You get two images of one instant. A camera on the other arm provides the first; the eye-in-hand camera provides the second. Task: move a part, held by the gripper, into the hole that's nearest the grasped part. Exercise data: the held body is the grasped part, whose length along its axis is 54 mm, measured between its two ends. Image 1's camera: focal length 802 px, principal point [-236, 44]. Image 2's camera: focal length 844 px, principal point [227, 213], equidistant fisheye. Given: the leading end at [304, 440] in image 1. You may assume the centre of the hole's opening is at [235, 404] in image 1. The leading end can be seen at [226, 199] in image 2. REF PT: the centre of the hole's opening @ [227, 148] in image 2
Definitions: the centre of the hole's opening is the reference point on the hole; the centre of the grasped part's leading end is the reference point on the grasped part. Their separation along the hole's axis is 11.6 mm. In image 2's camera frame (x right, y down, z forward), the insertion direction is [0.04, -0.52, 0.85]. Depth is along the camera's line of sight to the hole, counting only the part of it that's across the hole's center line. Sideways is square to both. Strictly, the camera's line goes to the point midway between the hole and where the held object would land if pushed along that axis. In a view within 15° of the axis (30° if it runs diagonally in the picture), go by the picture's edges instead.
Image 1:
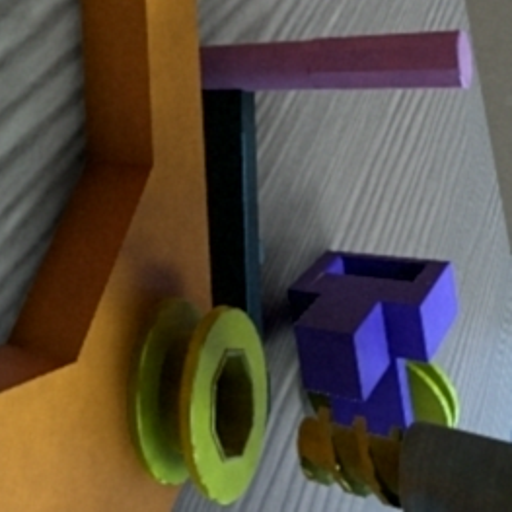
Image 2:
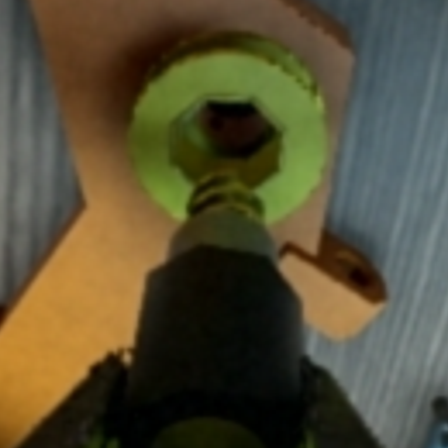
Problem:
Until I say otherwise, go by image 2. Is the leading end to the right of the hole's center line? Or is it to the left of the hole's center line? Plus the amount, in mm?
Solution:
right, 1 mm
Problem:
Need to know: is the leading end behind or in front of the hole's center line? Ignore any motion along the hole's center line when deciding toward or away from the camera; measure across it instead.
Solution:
behind
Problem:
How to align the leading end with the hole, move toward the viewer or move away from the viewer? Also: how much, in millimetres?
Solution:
toward, 3 mm
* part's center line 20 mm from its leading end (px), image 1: [456, 484]
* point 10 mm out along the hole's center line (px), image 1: [297, 420]
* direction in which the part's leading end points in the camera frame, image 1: [-0.63, 0.04, 0.77]
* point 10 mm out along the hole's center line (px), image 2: [224, 177]
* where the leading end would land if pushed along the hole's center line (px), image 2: [229, 165]
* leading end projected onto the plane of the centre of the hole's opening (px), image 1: [230, 419]
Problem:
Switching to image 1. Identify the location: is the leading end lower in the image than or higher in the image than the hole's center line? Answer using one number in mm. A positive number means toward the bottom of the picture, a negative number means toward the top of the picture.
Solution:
3
